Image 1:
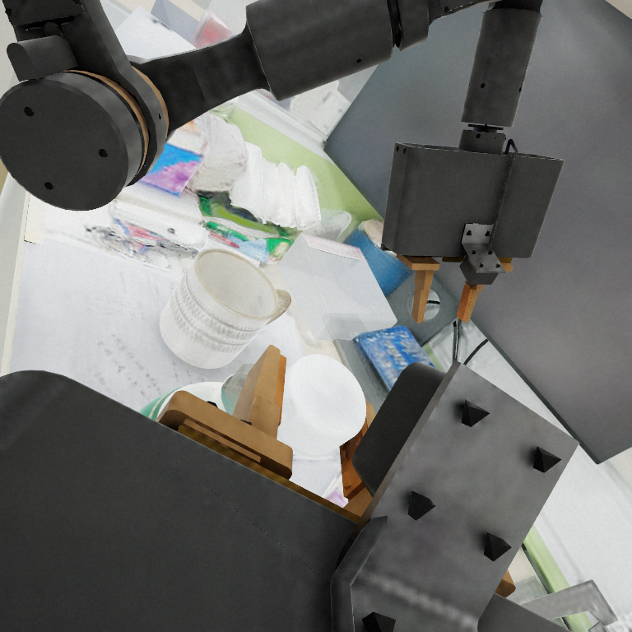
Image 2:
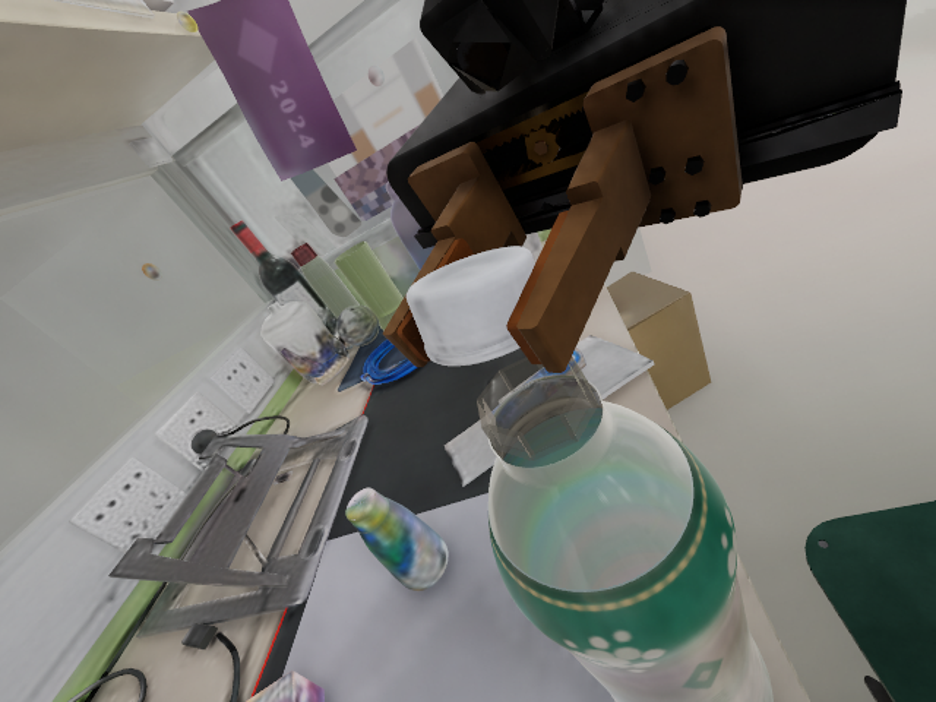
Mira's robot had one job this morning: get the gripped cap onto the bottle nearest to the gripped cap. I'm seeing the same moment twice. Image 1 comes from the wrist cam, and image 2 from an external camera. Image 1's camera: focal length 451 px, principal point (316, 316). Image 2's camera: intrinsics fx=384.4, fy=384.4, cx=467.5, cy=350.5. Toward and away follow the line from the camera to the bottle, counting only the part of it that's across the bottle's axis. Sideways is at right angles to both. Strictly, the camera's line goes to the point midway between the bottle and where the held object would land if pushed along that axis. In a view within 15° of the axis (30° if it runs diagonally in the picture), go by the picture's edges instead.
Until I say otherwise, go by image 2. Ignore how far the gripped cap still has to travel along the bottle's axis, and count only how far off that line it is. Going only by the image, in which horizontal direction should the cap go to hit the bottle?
Rightward

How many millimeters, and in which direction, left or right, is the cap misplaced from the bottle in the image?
1 mm, left

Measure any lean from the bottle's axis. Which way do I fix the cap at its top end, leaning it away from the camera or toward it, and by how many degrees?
Toward the camera, 6°

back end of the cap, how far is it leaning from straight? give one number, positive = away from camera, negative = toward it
+6°

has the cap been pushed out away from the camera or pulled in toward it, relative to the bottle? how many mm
pushed out away from the camera, 15 mm

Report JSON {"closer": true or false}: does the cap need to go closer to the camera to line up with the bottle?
{"closer": true}

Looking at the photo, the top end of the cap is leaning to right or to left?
right

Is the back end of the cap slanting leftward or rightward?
It slants rightward.

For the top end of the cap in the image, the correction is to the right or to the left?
left
